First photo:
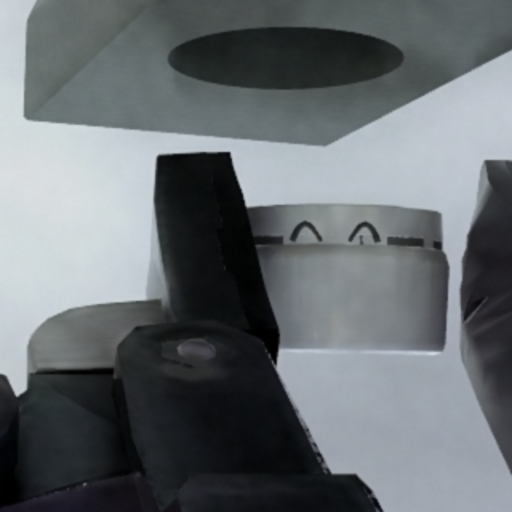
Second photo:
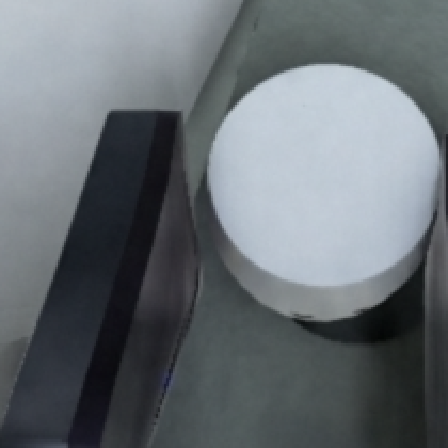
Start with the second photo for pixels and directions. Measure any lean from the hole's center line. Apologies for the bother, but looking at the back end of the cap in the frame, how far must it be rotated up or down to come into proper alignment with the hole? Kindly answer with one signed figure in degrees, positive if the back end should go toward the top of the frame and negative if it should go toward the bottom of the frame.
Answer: -6°
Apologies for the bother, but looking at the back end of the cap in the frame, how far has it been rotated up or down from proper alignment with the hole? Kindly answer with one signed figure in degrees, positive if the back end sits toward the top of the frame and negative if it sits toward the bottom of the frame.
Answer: +6°
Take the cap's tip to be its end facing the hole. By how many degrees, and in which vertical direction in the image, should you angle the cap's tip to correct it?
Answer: 6° up
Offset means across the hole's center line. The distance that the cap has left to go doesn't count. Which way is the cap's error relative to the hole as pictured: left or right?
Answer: Left
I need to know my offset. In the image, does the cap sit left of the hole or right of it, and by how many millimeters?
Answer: Left of it, 5 mm
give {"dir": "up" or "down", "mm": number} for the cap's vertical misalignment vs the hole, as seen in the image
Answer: {"dir": "down", "mm": 1}
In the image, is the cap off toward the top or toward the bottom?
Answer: Bottom
